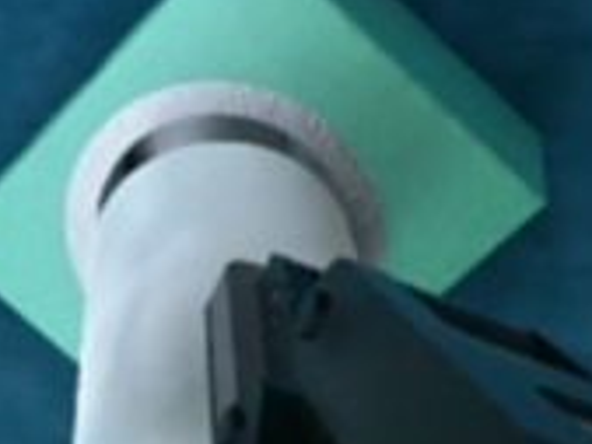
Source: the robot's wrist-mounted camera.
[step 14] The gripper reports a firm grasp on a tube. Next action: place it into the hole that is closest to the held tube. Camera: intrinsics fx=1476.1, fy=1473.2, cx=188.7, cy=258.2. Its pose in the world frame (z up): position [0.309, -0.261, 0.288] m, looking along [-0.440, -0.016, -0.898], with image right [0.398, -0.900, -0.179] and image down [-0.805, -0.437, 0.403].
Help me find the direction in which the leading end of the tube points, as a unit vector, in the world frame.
[-0.04, 0.21, -0.98]
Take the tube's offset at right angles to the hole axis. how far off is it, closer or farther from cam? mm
closer, 3.2 mm
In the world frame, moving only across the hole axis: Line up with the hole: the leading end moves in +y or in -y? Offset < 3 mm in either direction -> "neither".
neither
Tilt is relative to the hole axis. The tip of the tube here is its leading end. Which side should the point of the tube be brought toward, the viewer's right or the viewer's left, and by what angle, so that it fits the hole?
The viewer's right, 12°
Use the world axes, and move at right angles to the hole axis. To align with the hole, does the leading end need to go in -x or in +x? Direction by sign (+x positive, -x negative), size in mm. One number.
-3.3
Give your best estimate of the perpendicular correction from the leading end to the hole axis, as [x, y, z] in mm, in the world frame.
[-3.3, 1.3, 0.0]
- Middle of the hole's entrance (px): [223, 237]
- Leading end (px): [221, 263]
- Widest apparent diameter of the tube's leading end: 263 px
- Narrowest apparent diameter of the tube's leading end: 232 px
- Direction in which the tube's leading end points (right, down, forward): [-0.02, -0.45, 0.89]
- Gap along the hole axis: 17.3 mm
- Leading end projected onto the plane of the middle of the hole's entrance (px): [236, 226]
